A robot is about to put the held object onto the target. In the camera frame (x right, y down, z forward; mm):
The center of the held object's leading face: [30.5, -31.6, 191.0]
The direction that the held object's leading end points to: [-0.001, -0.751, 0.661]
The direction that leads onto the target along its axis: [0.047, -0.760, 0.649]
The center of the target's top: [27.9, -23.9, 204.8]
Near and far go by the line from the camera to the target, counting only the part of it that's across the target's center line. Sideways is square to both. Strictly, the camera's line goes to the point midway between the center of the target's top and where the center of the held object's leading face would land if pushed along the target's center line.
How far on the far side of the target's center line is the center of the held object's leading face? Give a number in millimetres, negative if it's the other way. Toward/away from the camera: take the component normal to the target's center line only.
-14.8
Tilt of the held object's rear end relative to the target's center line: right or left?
Right
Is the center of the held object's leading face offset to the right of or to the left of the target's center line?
Right
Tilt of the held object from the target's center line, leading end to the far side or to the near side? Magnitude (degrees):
0 degrees
